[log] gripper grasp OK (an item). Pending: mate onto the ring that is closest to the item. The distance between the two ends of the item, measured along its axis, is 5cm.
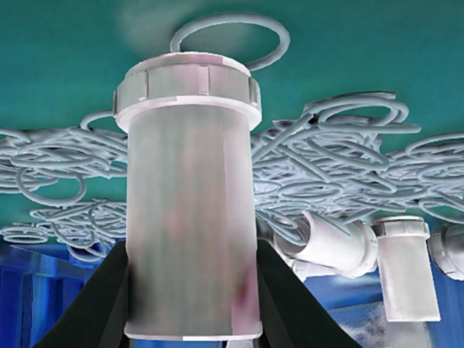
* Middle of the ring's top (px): (229, 49)
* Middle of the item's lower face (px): (187, 77)
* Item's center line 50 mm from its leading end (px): (192, 334)
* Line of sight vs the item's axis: 67°
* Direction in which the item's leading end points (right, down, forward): [0.00, -0.94, 0.35]
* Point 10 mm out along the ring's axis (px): (232, 94)
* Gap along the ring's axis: 3.3 mm
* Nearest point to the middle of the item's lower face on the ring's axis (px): (230, 63)
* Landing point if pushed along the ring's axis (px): (186, 63)
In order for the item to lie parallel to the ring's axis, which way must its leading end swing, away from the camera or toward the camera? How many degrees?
Away, 2°
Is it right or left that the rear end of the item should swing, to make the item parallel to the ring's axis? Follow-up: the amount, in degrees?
0°
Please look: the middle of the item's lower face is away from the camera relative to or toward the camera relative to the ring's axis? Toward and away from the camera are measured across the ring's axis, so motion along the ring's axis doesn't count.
Away
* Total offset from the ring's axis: 10.5 mm
